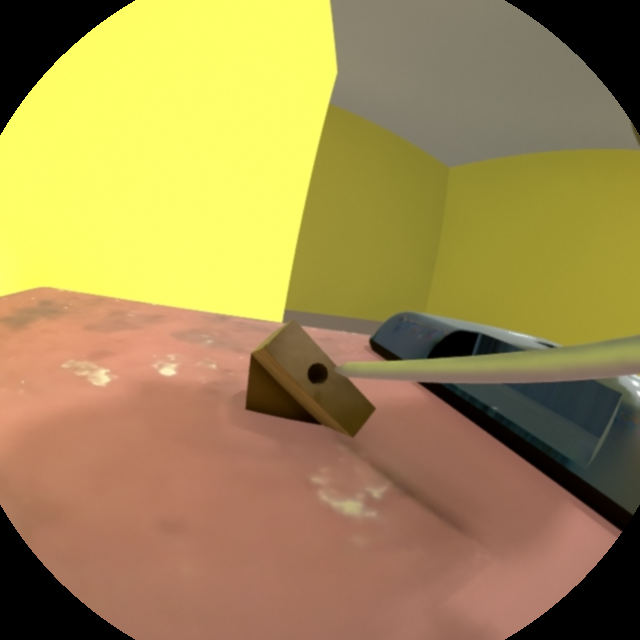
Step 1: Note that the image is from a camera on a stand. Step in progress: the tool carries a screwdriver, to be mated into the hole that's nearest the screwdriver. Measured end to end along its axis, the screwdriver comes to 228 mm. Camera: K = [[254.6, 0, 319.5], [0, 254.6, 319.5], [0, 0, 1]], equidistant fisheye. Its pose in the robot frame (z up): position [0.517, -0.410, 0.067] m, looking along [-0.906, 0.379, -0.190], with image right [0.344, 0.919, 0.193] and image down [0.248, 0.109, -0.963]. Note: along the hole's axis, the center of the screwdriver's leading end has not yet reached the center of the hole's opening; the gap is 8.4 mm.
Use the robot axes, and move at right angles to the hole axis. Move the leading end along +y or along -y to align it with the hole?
-y
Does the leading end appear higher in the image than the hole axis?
yes
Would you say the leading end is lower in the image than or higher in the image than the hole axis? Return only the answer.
higher
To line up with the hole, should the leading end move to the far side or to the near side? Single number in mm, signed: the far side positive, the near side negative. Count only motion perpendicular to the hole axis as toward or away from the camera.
-2.7
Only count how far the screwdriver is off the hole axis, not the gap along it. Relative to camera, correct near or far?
Near
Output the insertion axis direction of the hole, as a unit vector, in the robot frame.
[-0.90, 0.00, -0.43]
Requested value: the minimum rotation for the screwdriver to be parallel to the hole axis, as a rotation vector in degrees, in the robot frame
[0, -2, 0]
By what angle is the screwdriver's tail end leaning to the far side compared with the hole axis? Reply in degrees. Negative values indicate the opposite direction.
0
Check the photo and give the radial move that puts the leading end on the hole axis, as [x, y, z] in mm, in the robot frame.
[0.6, -2.6, -1.3]
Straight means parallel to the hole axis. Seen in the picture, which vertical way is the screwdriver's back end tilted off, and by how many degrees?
Down, 2°
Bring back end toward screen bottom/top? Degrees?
Toward screen top, 2°
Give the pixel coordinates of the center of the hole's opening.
[317, 373]
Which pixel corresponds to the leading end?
[336, 369]
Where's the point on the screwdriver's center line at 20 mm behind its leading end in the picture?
[374, 370]
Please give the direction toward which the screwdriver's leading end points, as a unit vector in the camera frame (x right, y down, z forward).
[-0.39, 0.16, 0.91]
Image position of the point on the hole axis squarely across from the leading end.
[328, 374]
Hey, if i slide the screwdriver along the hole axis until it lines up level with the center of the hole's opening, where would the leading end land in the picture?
[325, 369]
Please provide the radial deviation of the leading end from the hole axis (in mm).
3.0
